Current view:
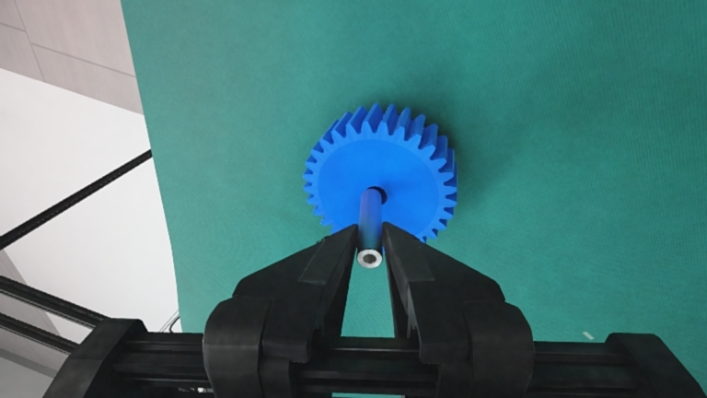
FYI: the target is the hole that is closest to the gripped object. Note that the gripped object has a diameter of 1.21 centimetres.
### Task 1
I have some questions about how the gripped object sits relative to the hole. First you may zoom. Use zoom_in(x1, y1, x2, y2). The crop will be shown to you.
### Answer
zoom_in(310, 140, 410, 240)
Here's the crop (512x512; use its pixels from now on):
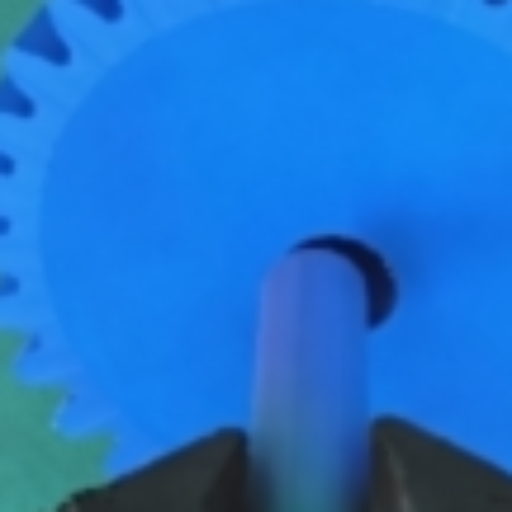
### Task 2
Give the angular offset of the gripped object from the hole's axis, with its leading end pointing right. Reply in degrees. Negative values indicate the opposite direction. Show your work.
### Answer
Leading end at (314,291)
30 mm back along its center line: (309,447)
If it were straight, that would be at (253,453)
The difference has a component of 50.5 px right
At about 9.93 px/mm, that's 50.5 / 9.93 = 5.1 mm
Its rear end leans asin(5.1 / 30) = 10° that way, so its leading end points left
Final answer: -10
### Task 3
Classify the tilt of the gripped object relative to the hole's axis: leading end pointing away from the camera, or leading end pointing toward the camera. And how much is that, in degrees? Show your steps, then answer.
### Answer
Leading end at (314,291)
30 mm back along its center line: (309,447)
If it were straight, that would be at (253,453)
The difference has a component of 21.0 px toward the camera
At about 7.37 px/mm, that's 21.0 / 7.37 = 2.8 mm
Its rear end leans asin(2.8 / 30) = 5° that way, so its leading end points away from the camera
Final answer: Away, 5°
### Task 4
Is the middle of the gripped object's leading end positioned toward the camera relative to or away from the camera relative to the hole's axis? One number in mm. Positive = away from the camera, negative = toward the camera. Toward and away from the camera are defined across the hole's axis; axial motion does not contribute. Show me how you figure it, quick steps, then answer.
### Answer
Leading end at (314,291), hole at (337,286)
Gap along the axis ≈ 9.3 mm
Pushed straight in, it lands at (329,248)
Its miss has a component of 33.4 px toward the camera
Scale that way ≈ 6.71 px/mm
Offset = 33.4 / 6.71 = 5.0 mm
Final answer: -5.0
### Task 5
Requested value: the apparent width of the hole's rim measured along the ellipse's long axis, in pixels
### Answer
114 px
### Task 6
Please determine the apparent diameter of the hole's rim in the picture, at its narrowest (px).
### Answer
92 px
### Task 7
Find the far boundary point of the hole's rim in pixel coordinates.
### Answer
(321,329)
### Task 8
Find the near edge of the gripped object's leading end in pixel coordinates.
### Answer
(328,248)
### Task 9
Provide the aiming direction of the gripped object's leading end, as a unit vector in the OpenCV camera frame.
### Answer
[0.06, -0.53, 0.84]
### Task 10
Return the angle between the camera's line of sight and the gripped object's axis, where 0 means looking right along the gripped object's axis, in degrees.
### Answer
32°
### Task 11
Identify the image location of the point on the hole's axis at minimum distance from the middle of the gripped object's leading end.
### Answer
(321,330)
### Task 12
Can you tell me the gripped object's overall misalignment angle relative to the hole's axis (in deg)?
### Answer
11°
